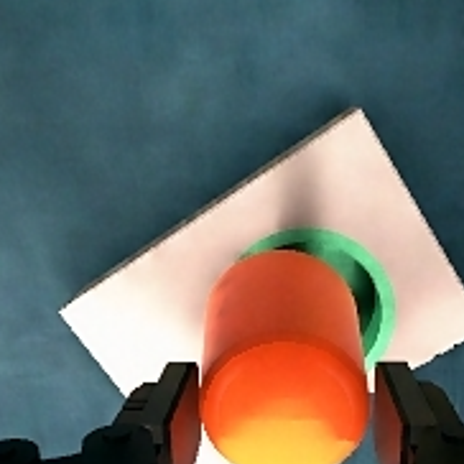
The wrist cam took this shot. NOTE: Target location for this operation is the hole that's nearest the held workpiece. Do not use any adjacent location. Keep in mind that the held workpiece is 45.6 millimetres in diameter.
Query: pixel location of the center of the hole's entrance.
(305, 316)
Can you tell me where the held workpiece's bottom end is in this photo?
(280, 322)
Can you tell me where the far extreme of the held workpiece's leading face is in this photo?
(281, 388)
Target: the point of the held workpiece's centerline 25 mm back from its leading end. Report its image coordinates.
(280, 360)
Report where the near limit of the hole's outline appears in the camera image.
(306, 241)
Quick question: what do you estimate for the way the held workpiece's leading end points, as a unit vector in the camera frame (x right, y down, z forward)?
[0.03, -0.43, 0.90]
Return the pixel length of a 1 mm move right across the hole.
3.3
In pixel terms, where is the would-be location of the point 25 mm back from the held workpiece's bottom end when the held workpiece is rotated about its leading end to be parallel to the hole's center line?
(279, 352)
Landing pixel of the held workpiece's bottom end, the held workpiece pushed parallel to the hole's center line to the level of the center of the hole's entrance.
(281, 317)
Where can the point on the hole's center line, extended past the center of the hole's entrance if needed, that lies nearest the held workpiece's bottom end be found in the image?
(306, 321)
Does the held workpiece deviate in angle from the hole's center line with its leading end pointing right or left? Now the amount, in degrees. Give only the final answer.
0.5° left
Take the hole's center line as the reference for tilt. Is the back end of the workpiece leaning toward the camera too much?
No
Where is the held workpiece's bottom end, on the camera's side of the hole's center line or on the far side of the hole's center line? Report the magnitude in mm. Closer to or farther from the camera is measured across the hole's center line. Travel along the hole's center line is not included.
0.3 mm to the far side
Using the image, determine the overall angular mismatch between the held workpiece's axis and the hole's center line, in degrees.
5.1
